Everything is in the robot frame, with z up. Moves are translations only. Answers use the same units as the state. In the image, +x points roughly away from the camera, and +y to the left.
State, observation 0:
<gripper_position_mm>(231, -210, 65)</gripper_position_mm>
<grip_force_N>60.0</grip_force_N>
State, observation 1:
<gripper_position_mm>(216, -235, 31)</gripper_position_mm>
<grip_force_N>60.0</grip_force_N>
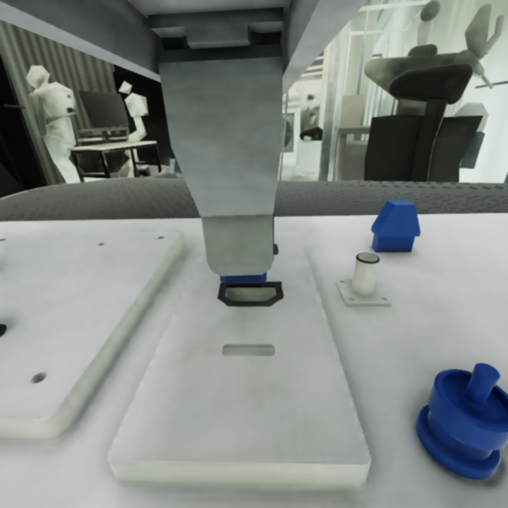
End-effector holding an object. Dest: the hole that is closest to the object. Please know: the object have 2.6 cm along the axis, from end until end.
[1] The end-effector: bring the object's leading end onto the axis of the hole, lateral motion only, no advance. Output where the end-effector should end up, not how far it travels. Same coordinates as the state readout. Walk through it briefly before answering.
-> Now at (216, -235, 31)
Move by (-4, -2, 0)
x: 216 - 4 = 212
y: -235 - 2 = -237
z: 31 + 0 = 31
Final answer: (212, -237, 31)

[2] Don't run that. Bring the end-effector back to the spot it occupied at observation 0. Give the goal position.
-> (231, -210, 65)

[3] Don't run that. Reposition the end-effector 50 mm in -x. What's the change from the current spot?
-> (-50, 0, 0)

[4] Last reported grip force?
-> 60.0 N
